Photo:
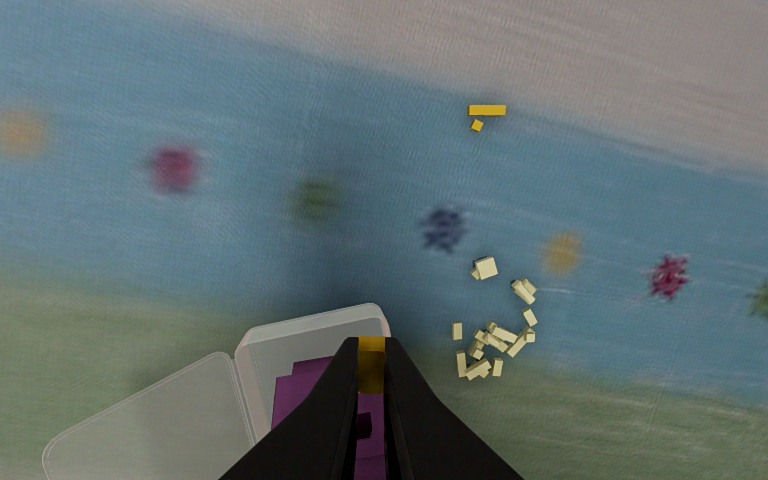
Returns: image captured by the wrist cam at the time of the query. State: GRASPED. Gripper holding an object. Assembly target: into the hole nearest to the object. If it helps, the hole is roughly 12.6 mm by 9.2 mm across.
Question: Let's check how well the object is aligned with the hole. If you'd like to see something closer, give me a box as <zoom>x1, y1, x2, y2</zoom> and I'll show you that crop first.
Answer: <zoom>270, 250, 500, 480</zoom>
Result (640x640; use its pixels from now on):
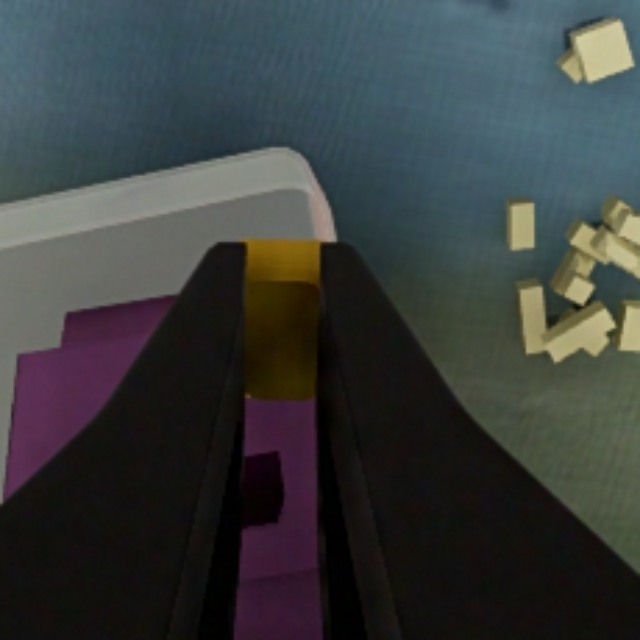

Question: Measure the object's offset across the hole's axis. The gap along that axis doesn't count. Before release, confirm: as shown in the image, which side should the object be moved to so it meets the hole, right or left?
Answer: Left

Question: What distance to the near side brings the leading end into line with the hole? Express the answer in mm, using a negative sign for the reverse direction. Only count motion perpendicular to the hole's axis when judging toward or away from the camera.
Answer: -8.3

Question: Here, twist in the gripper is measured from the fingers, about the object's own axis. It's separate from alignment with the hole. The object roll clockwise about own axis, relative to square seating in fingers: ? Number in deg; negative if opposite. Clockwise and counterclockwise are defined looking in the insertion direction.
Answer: 1.4

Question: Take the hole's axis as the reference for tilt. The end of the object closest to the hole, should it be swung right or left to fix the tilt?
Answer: It should be swung right.

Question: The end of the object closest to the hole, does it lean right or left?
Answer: It leans left.
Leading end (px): [281, 386]
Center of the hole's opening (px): [227, 493]
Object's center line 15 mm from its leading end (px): [283, 267]
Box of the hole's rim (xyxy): [169, 450, 284, 537]
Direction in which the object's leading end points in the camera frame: [-0.03, 0.88, 0.48]
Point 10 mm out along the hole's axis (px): [216, 432]
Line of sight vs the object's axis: 42.5 degrees
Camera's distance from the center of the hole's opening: 14.7 cm
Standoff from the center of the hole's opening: 24.1 mm
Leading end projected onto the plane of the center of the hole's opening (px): [302, 546]
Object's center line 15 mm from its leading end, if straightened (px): [266, 269]
